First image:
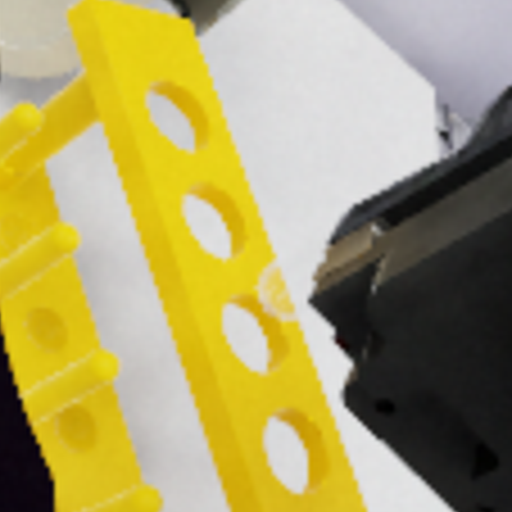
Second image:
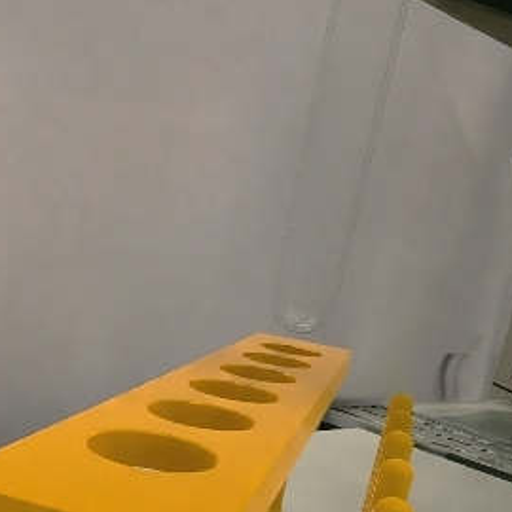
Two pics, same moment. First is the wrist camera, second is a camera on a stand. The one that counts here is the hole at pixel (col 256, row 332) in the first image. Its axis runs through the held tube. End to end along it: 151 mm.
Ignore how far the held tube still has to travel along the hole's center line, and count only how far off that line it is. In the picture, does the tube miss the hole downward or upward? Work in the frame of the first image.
It misses upward in the picture.
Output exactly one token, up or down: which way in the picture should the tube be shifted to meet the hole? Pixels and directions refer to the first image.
down
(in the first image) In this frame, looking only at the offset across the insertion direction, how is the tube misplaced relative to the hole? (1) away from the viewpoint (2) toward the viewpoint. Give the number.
2
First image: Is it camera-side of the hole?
Yes.
